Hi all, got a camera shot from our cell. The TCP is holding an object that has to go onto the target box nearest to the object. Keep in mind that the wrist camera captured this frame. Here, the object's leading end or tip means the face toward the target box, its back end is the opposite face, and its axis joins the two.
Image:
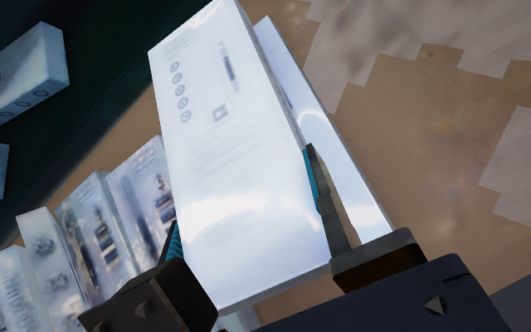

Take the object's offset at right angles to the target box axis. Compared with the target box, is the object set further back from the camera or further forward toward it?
Further back

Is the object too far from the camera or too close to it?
Too far from the camera, by 13 mm.

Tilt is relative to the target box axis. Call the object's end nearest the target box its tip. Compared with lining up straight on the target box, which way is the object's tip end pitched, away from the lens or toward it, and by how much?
Toward the lens, 9.2°

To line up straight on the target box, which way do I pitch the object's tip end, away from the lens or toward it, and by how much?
Away from the lens, 9.2°

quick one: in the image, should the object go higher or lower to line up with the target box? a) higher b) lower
a

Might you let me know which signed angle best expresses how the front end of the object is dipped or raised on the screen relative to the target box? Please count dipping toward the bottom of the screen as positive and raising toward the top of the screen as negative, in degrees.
+13.9°

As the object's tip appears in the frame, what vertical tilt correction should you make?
Tip tilted up
